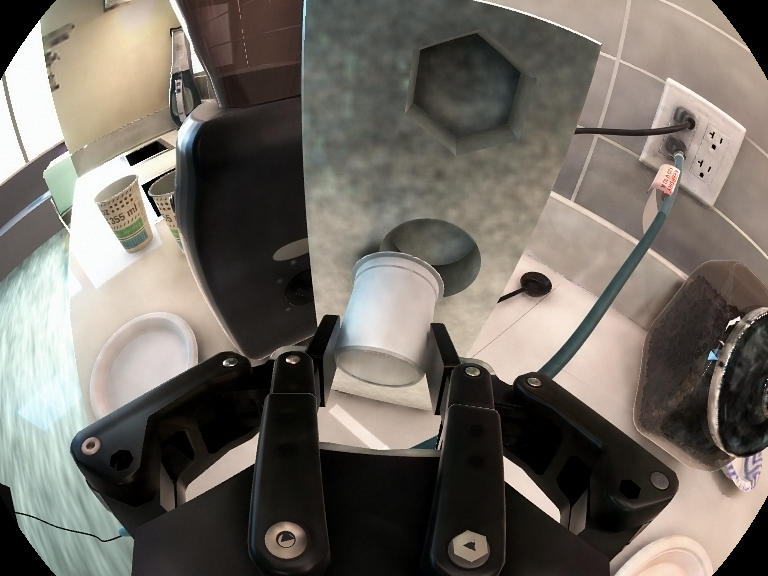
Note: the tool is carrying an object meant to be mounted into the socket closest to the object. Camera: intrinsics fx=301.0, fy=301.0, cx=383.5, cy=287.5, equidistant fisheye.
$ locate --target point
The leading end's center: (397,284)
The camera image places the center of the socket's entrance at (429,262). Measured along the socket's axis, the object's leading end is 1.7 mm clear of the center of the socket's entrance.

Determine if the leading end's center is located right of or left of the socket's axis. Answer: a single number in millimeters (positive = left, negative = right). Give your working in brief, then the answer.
Leading end at (397,284), socket at (429,262)
Gap along the axis ≈ 1.7 mm
Pushed straight in, it lands at (397,281)
Its miss has a component of 27.6 px left
Scale that way ≈ 2.13 px/mm
Offset = 27.6 / 2.13 = 13.0 mm
=> 13.0
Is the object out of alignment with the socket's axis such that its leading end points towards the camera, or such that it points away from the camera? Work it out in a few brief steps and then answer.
If it were straight, the object would be seen about 45° from end-on
It's seen about 51° from end-on
Its back end leans 51 - 45 = 6° away from the camera, so its leading end points towards the camera
=> towards
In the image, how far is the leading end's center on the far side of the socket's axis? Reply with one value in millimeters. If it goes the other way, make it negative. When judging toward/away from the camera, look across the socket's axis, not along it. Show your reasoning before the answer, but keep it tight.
Leading end at (397,284), socket at (429,262)
Gap along the axis ≈ 1.7 mm
Pushed straight in, it lands at (397,281)
Its miss has a component of 24.9 px away from the camera
Scale that way ≈ 1.57 px/mm
Offset = 24.9 / 1.57 = 15.9 mm
=> 15.9
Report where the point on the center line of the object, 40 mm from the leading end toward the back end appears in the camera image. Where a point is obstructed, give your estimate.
(379,358)
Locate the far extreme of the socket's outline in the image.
(421,296)
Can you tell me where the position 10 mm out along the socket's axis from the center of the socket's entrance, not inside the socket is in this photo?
(427,277)
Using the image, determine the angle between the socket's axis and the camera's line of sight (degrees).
40°
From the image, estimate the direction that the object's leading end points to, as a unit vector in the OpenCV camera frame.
[0.20, -0.77, 0.61]
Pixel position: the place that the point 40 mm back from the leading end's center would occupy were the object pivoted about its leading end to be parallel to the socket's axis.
(380,353)
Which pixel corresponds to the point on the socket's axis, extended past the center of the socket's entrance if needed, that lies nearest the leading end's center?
(429,264)
